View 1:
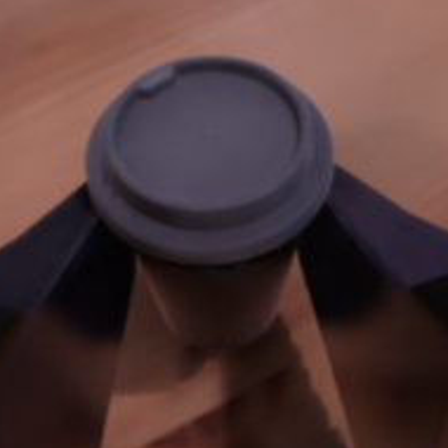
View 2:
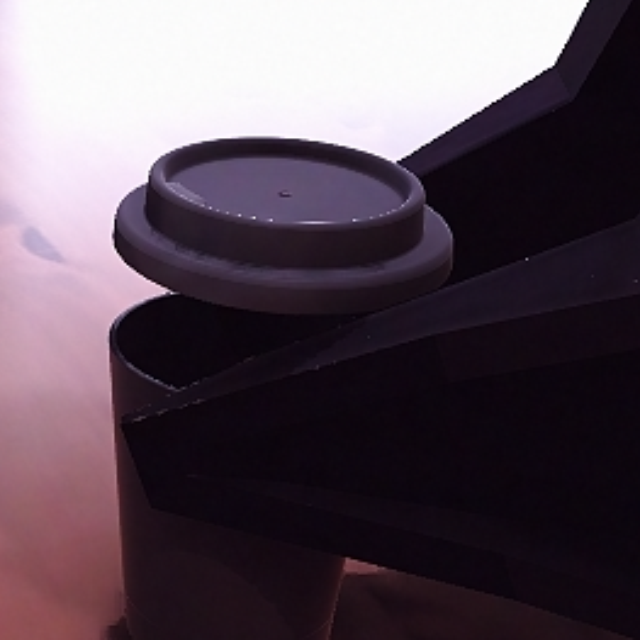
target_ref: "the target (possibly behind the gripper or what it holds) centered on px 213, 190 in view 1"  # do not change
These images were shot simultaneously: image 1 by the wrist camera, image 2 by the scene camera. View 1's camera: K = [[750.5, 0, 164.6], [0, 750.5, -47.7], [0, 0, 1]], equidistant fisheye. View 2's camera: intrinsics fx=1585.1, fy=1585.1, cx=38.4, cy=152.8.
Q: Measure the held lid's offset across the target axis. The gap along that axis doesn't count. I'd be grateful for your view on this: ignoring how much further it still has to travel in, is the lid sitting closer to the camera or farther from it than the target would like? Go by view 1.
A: closer
